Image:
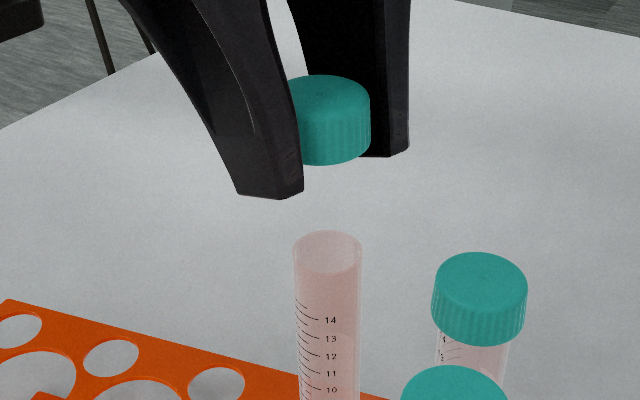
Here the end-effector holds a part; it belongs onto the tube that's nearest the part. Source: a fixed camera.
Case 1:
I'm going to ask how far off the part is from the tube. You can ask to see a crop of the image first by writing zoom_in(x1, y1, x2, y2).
zoom_in(170, 40, 450, 320)
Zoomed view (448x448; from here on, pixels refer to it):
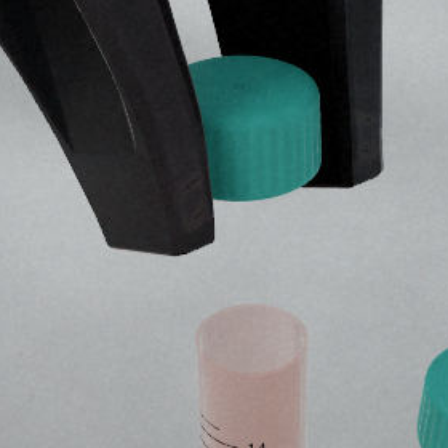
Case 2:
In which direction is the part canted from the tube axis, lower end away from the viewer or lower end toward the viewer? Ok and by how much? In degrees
0°
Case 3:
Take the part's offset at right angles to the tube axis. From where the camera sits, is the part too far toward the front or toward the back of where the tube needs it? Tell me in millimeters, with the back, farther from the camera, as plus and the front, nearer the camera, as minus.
-0.9 mm
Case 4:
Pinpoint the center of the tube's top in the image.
(251, 338)
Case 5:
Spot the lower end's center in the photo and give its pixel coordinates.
(239, 160)
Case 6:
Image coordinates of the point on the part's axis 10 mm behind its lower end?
(239, 90)
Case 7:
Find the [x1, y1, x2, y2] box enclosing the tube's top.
[194, 303, 308, 376]
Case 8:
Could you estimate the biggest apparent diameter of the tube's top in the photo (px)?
115 px
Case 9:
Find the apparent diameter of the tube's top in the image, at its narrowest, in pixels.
72 px
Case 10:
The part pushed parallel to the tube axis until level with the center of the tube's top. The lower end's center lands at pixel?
(241, 342)
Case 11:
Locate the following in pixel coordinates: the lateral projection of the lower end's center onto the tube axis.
(250, 156)
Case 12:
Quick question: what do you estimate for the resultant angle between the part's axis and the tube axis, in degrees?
0°
